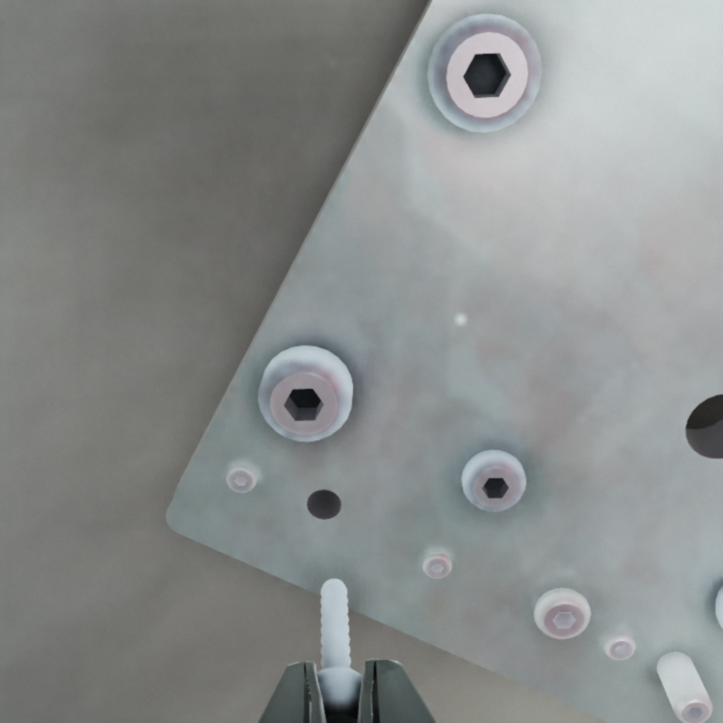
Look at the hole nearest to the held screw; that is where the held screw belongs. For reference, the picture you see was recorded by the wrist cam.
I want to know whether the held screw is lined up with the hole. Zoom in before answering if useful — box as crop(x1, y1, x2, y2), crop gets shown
crop(160, 393, 490, 723)
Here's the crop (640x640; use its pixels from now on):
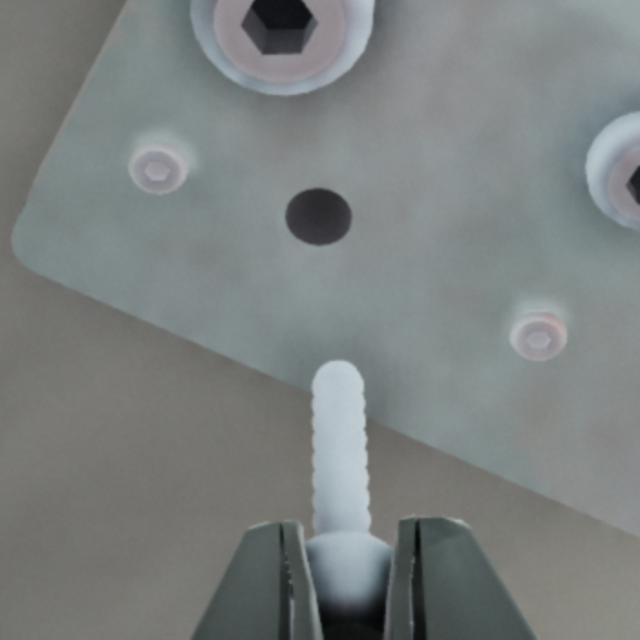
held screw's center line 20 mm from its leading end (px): [343, 589]
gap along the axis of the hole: 9.3 mm
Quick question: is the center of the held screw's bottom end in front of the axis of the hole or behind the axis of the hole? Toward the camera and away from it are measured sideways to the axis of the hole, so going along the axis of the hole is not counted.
behind
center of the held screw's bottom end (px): [337, 378]
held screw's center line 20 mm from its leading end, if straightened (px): [319, 589]
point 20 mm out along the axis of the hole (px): [298, 387]
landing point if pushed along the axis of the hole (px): [344, 301]
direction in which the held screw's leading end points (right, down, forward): [-0.05, -0.38, 0.92]
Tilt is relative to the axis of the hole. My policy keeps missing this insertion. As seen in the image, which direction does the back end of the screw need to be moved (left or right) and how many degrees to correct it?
Left, 4.0 degrees
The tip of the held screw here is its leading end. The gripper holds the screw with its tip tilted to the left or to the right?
The tip is tilted to the left.
